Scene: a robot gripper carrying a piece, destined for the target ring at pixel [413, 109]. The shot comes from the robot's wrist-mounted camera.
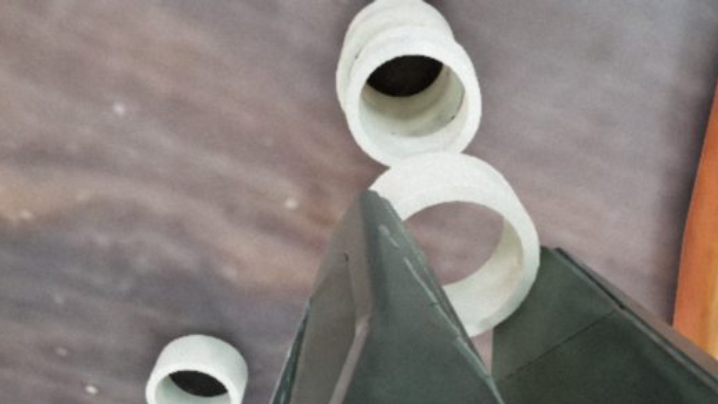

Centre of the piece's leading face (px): (437, 229)
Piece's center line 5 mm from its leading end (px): (444, 248)
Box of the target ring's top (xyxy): [345, 40, 482, 171]
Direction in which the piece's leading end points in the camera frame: [-0.15, -0.48, 0.86]
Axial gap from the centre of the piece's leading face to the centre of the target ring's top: 28 mm
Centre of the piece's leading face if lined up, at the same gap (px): (416, 188)
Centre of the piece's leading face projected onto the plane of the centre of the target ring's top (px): (430, 143)
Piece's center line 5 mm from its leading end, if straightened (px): (438, 249)
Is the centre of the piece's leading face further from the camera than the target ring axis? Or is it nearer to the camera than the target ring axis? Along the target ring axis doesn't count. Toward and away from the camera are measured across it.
Further
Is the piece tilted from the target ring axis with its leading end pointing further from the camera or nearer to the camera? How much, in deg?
1 degree further
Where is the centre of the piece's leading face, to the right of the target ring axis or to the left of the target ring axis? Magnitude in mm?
2 mm right
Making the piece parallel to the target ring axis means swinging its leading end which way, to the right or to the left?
Right
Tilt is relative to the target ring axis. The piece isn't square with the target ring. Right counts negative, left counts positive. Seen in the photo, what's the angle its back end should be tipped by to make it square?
8°
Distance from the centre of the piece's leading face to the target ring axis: 6 mm
